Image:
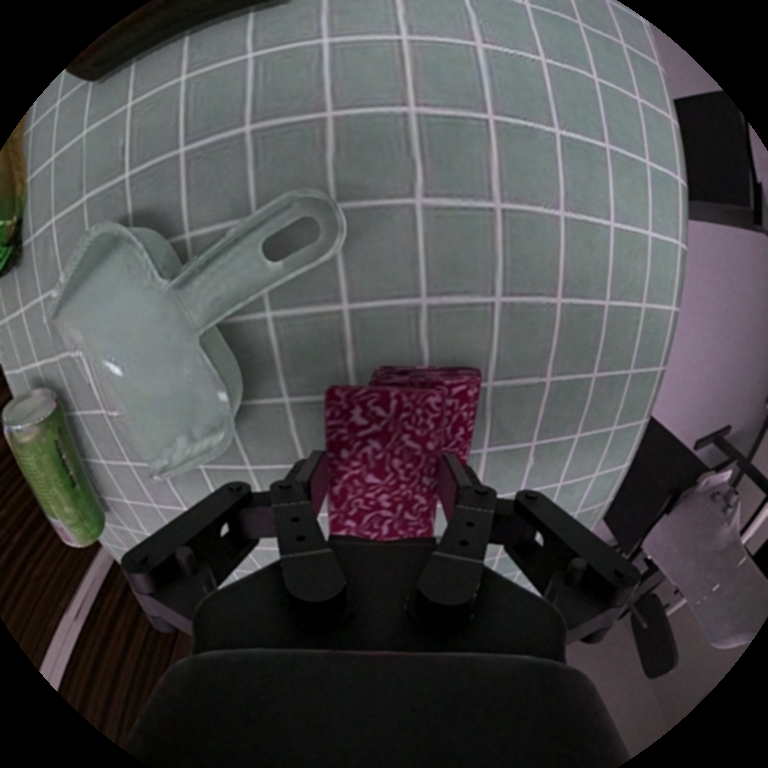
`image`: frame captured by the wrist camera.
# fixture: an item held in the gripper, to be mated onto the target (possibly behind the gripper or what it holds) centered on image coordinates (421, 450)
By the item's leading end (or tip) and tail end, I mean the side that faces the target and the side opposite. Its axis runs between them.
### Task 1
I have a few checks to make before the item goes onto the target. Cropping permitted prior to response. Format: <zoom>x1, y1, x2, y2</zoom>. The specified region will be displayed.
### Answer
<zoom>220, 360, 540, 680</zoom>
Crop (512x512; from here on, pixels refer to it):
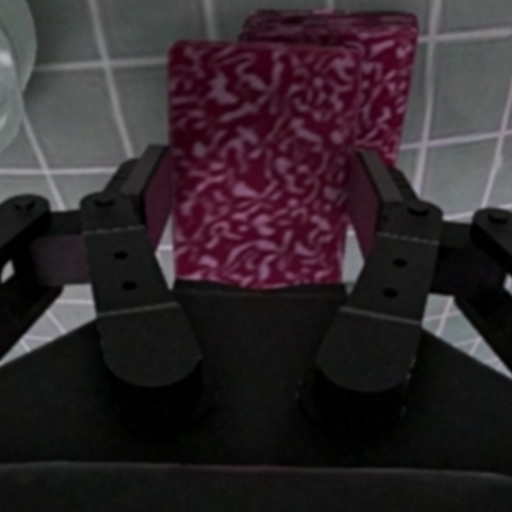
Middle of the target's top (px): (322, 145)
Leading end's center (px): (262, 182)
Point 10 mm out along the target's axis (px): (327, 163)
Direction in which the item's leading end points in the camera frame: [0.01, -0.14, 0.99]
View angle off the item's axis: 25°
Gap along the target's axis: 1.8 cm
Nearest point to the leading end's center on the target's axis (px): (331, 179)
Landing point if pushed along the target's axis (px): (258, 146)
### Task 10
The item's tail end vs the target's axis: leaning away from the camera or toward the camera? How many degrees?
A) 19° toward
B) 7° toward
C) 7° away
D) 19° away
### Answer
A
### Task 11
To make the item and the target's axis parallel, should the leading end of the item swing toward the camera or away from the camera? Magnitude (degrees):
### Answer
19° toward
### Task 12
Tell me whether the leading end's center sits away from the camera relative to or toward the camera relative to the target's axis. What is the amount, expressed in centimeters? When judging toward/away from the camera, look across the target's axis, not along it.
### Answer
0.4 cm toward
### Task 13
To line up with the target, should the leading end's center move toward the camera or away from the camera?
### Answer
Away
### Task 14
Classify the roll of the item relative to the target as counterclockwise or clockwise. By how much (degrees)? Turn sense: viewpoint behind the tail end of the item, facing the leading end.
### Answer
1° clockwise
